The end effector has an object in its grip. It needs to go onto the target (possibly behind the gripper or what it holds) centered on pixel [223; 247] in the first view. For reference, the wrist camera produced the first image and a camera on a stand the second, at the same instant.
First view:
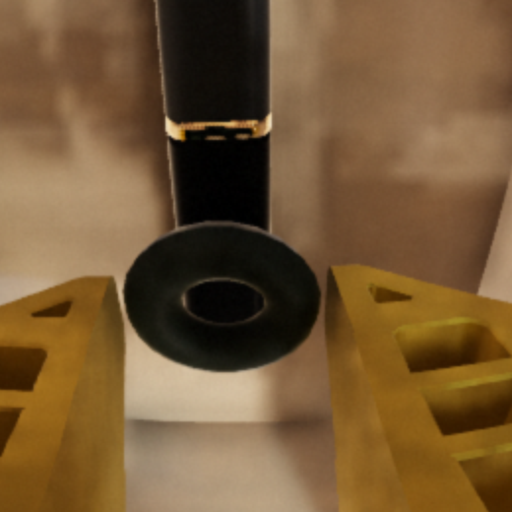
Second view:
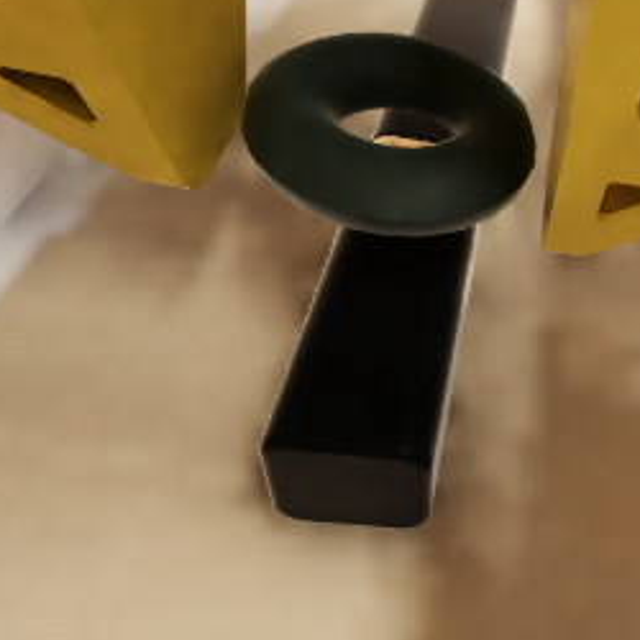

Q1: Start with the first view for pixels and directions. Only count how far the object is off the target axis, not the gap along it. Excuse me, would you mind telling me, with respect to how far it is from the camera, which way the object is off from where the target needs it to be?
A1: Too near the camera
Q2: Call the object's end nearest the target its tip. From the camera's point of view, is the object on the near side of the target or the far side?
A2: The near side.
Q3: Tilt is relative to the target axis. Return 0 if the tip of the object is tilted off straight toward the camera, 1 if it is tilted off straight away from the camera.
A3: 1
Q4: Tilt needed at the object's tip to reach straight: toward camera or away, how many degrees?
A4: Toward, 2°
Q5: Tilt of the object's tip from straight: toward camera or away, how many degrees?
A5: Away, 2°
